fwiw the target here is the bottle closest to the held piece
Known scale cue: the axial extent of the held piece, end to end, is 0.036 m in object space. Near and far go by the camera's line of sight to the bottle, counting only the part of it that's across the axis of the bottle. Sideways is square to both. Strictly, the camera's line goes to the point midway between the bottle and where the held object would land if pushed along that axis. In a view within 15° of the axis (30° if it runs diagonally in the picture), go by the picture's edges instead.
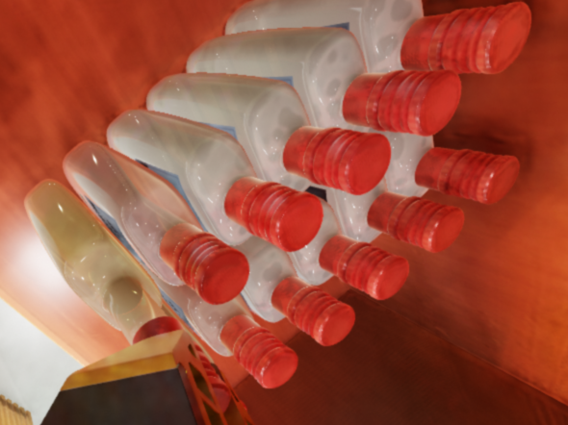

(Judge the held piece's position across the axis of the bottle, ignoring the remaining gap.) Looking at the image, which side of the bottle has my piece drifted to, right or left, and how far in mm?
Right, 0.9 mm
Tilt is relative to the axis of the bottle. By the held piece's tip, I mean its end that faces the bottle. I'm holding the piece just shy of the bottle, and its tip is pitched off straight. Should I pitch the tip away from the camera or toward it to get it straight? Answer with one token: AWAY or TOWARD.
AWAY
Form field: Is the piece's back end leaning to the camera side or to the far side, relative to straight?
The back end leans 5° to the far side.
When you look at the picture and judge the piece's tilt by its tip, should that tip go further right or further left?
The tip should go further left.
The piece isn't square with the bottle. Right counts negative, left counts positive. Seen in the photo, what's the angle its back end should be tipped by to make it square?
-5°
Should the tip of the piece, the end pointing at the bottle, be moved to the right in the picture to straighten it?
No
